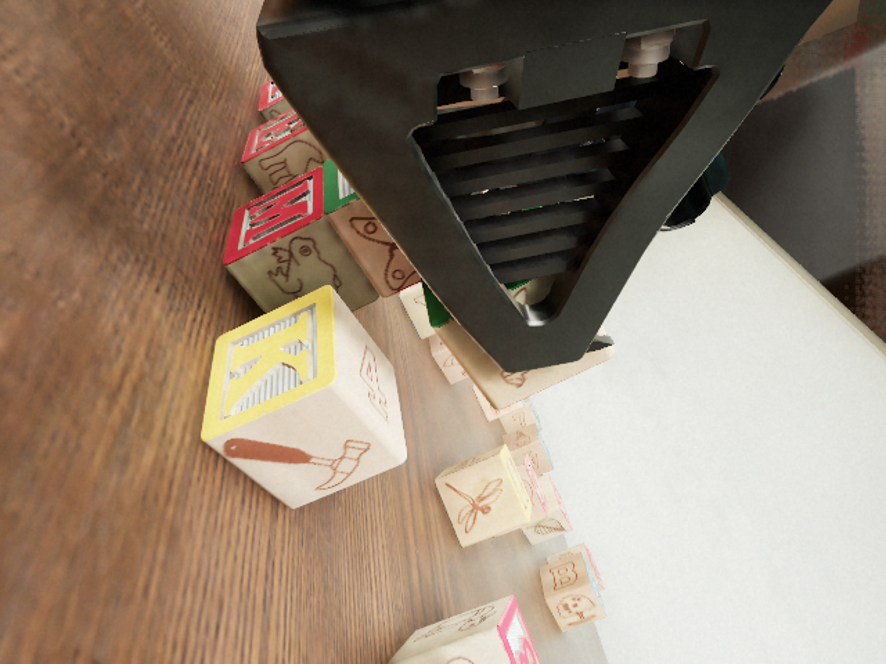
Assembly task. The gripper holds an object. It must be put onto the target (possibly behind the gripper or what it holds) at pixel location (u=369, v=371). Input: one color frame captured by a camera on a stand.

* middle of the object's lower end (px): [453, 329]
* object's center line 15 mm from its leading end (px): [512, 299]
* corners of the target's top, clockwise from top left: [331, 281], [394, 364], [409, 462], [336, 380]
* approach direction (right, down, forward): [-0.90, 0.40, 0.16]
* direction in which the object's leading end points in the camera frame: [-0.87, 0.44, 0.21]
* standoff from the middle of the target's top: 18.7 mm
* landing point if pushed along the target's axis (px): [380, 362]
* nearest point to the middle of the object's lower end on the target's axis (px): [448, 335]

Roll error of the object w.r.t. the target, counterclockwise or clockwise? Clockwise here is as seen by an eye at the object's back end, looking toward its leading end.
clockwise

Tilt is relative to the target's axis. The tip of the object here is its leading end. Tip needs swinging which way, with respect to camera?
Toward the camera.

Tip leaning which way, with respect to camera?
Away from the camera.

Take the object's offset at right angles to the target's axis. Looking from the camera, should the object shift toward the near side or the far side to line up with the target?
Near side

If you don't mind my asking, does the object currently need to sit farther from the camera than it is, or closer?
closer
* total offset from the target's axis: 10.5 mm
